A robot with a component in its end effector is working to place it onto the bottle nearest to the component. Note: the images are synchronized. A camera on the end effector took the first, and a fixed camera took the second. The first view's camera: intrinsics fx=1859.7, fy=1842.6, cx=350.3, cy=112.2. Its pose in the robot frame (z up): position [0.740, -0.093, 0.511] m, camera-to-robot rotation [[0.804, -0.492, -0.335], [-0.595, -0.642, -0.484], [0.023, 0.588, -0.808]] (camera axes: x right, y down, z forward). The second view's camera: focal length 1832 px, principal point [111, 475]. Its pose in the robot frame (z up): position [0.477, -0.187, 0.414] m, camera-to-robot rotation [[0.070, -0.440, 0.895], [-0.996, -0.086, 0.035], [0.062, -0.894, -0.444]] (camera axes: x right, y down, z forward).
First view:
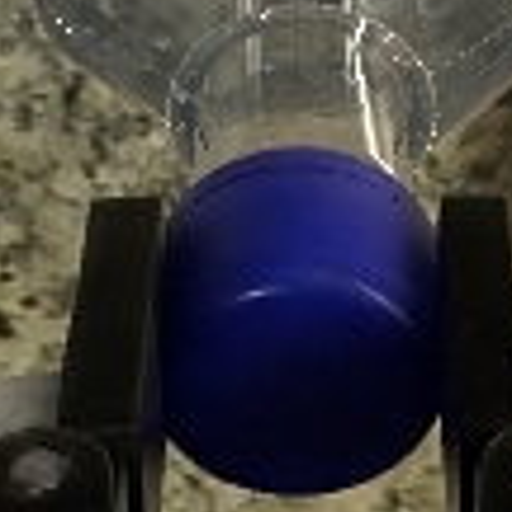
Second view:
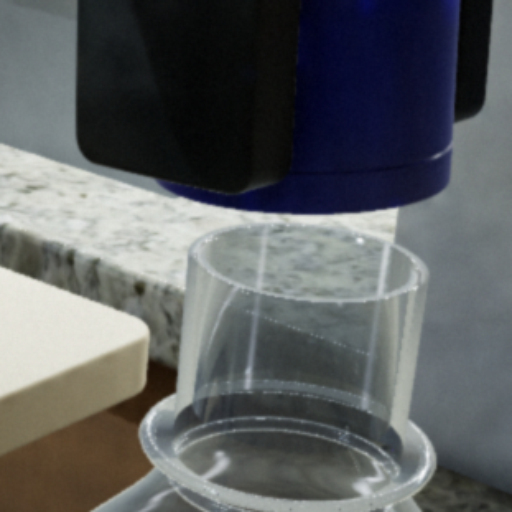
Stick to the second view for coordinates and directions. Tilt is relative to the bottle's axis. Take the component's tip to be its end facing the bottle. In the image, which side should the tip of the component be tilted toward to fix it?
Left
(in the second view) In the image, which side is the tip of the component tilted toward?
Right
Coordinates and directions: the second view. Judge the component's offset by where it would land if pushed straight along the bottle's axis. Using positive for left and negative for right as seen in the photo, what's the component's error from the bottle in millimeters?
+1.9 mm
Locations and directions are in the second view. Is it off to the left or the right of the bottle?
left
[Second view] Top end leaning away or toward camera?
away
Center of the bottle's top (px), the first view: [302, 226]
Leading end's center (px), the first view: [298, 264]
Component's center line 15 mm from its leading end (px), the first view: [297, 352]
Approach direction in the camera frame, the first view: [-0.02, -0.59, 0.81]
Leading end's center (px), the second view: [299, 176]
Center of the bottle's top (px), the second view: [308, 261]
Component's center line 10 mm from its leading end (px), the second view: [303, 78]
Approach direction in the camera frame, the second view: [-0.06, 0.89, 0.44]
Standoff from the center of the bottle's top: 8.9 mm
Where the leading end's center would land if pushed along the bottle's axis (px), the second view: [290, 257]
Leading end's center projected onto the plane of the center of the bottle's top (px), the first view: [298, 213]
